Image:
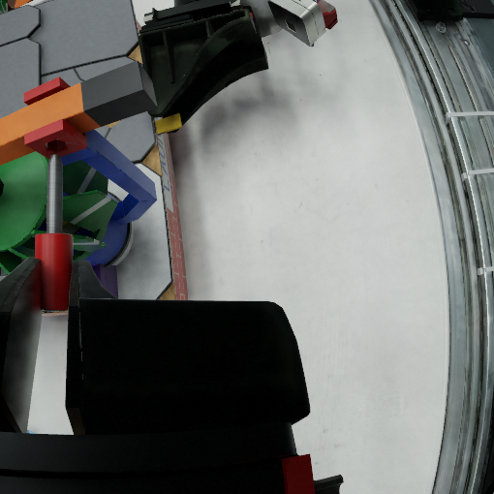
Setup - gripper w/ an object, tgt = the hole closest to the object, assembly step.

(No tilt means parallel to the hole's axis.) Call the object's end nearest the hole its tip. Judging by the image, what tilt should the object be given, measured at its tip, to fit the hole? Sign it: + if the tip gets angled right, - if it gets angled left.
-4°

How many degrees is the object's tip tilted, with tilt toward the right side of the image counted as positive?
4°

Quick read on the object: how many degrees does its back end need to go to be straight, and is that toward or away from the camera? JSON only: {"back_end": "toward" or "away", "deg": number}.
{"back_end": "toward", "deg": 10}

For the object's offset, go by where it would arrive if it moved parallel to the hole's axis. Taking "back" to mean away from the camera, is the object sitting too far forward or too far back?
too far back

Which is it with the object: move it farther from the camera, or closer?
Move it closer to the camera, 2.2 mm.
